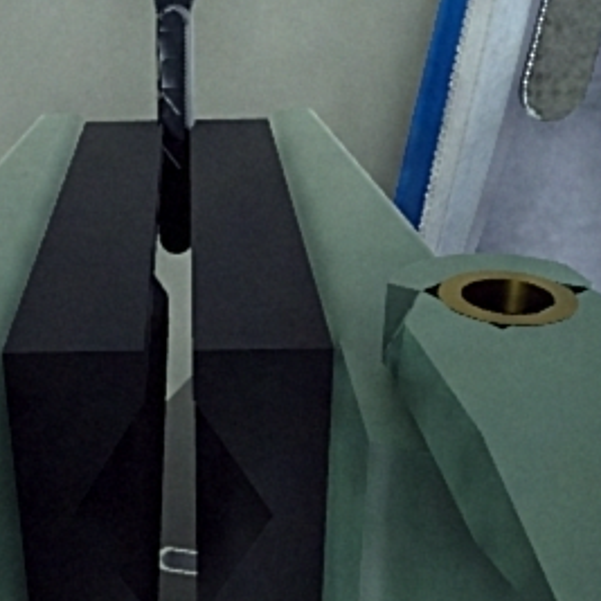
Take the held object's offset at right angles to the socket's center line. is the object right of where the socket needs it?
no

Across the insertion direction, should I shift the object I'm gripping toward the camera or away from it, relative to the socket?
I should shift it toward the camera.

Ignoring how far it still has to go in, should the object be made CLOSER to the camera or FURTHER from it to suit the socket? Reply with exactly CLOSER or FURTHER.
CLOSER

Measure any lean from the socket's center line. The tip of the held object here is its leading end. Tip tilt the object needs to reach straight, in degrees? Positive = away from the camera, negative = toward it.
+14.7°

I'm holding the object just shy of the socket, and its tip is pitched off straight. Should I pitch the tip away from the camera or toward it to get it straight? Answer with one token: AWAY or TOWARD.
AWAY

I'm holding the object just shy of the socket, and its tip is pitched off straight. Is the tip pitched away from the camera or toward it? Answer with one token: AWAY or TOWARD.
TOWARD

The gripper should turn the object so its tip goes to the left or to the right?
So the tip goes to the left.

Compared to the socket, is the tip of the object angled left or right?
Right.

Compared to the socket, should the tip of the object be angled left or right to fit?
Left.
